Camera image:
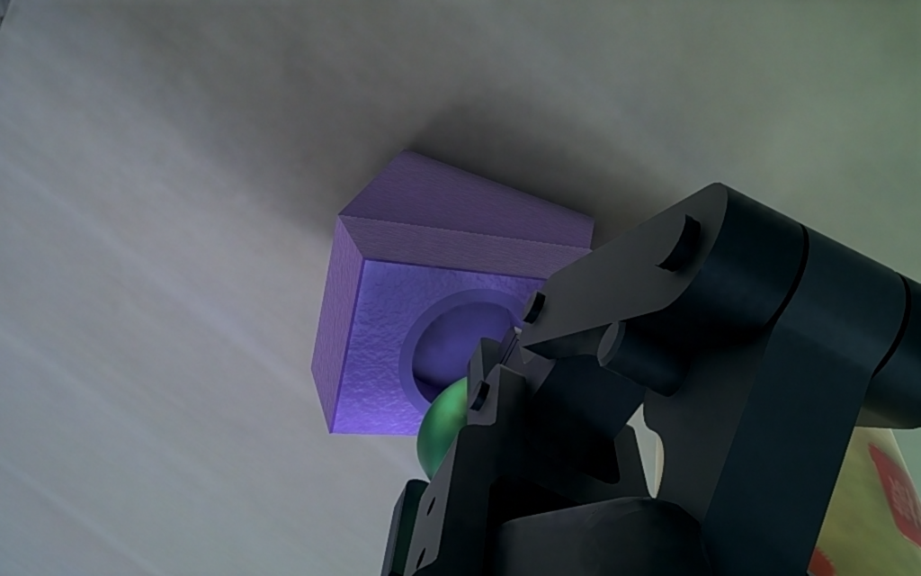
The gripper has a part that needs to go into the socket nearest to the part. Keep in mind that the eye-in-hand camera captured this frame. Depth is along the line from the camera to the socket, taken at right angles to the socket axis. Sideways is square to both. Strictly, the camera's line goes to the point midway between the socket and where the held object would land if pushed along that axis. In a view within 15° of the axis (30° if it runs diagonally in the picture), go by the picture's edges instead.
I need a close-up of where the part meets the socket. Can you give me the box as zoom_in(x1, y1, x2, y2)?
zoom_in(260, 196, 640, 576)
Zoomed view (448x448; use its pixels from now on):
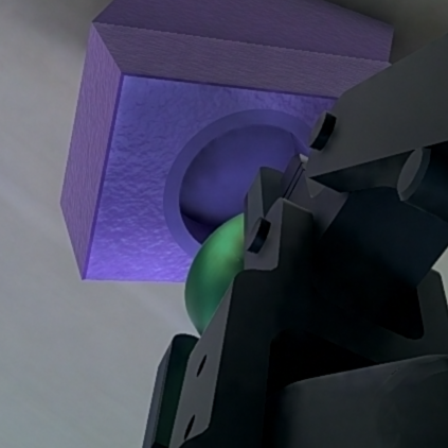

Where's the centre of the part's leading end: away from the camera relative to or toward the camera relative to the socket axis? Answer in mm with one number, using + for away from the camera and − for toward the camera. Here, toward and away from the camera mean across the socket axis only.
-5.9

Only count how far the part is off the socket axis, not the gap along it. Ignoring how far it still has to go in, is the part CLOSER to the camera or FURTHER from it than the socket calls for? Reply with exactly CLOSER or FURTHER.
CLOSER

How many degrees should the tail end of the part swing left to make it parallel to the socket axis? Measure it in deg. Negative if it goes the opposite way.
4

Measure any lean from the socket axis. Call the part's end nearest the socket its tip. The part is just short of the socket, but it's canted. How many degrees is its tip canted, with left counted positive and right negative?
+4°

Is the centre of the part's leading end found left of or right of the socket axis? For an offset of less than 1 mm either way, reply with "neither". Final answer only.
Left

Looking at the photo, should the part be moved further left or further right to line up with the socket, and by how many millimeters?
Further right, 8.4 mm

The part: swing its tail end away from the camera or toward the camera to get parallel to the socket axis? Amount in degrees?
Toward, 4 deg

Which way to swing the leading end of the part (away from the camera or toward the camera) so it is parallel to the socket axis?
Away
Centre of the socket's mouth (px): (249, 191)
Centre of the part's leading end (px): (257, 275)
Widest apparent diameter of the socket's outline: 146 px
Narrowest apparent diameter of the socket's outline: 122 px
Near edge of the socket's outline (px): (214, 138)
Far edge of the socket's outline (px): (281, 240)
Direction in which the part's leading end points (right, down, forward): [-0.39, -0.37, 0.84]
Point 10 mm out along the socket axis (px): (263, 211)
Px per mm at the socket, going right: 4.2
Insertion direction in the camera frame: [-0.31, -0.36, 0.88]
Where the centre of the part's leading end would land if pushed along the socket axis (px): (207, 193)
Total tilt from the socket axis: 5 deg
